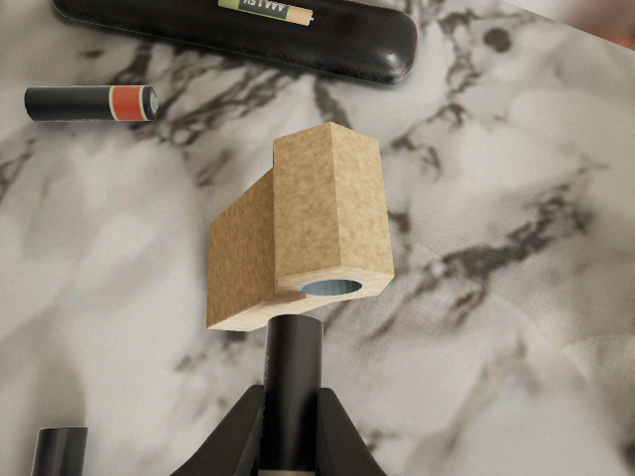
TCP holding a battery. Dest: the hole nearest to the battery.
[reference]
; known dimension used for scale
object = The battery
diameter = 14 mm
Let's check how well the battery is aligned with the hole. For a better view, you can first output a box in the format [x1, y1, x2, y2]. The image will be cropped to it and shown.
[110, 200, 380, 470]
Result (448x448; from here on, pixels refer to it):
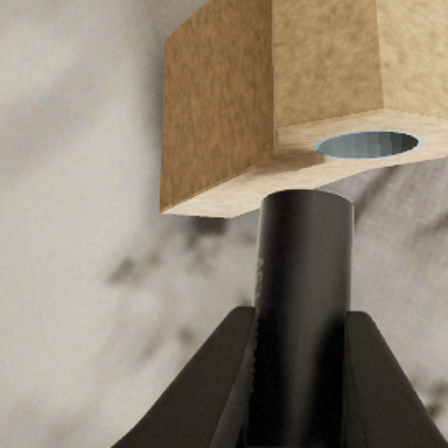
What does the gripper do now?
Swing the battery's back end 5° right and 6° away from the camera, pivoting on its leading end. Move the battery 9.6 mm right and 1.6 mm towards the camera. Then push it straight in.
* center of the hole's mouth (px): (368, 145)
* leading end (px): (307, 202)
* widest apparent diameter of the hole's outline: 101 px
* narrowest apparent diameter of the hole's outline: 27 px
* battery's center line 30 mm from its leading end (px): (295, 421)
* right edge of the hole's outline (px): (418, 143)
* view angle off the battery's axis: 73°
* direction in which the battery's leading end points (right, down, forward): [0.03, -0.89, 0.46]
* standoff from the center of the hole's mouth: 7.8 mm
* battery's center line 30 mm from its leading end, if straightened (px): (315, 421)
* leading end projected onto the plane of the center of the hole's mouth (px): (305, 151)
